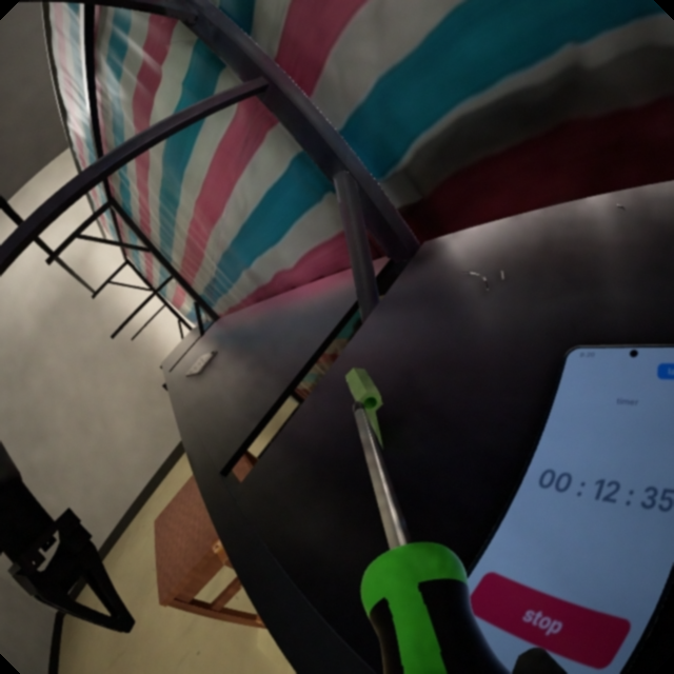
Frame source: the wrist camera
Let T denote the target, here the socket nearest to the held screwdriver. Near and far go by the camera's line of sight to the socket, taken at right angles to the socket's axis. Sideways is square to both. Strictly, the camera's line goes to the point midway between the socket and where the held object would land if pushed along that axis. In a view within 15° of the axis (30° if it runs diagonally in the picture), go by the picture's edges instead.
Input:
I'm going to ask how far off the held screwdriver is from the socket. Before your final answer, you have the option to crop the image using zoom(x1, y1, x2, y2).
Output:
zoom(300, 370, 410, 480)
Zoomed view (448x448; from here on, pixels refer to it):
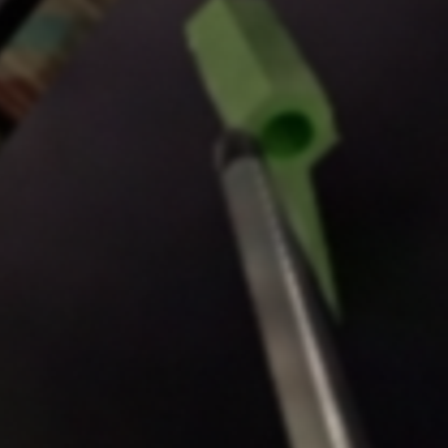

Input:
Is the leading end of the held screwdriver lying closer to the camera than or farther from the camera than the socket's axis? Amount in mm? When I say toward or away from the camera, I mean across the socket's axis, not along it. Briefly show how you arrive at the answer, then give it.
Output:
Leading end at (232, 130), socket at (286, 135)
Gap along the axis ≈ 1.6 mm
Pushed straight in, it lands at (229, 124)
Its miss has a component of 35.8 px closer to the camera
Scale that way ≈ 6.2 px/mm
Offset = 35.8 / 6.2 = 5.8 mm
Answer: closer, 5.8 mm

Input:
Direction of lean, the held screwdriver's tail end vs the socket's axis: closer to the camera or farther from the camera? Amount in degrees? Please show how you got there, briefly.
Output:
Leading end at (232, 130)
50 mm back along its center line: (291, 323)
If it were straight, that would be at (356, 389)
The difference has a component of 79.1 px closer to the camera
At about 7.2 px/mm, that's 79.1 / 7.2 = 11.0 mm
Its tail end leans asin(11.0 / 50) = 13° that way, so its leading end points farther from the camera
Answer: closer, 13°
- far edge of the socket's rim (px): (296, 155)
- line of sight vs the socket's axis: 36°
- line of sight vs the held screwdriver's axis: 22°
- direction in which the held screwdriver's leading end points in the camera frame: [-0.05, -0.17, 0.98]
